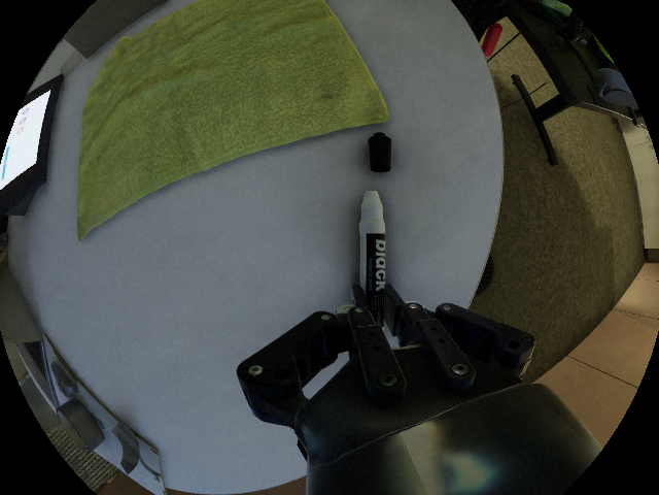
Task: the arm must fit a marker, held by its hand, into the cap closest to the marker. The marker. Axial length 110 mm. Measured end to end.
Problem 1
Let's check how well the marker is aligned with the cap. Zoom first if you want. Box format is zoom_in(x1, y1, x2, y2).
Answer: zoom_in(310, 130, 460, 280)
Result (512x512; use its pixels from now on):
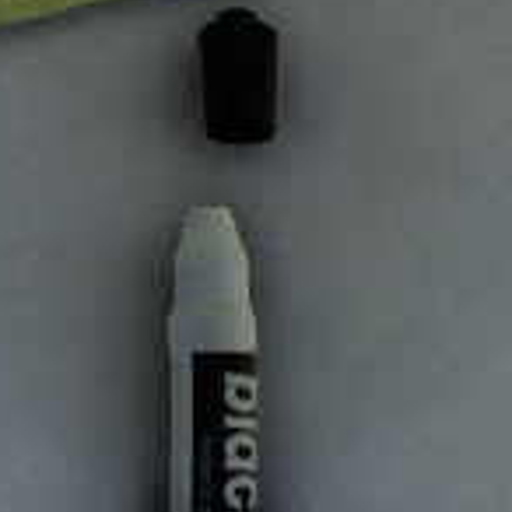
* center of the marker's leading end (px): (209, 210)
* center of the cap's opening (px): (240, 132)
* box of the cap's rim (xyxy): [205, 120, 274, 143]
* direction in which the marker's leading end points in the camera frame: [-0.01, -1.00, -0.02]
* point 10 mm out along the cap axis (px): (240, 178)
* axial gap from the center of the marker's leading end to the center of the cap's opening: 18 mm
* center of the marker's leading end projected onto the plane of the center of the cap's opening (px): (208, 126)
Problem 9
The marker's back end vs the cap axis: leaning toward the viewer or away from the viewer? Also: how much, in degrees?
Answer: away, 2°
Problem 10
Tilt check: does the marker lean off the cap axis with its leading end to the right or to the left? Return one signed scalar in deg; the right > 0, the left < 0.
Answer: -2
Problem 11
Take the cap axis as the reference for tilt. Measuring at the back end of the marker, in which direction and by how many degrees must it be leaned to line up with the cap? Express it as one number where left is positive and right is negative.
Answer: +2°
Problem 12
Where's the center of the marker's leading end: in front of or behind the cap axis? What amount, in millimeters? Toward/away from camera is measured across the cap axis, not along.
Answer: Can't tell exactly from this view: probably between 7 mm in front and 3 mm behind. I'd look again from closer, or from another side.
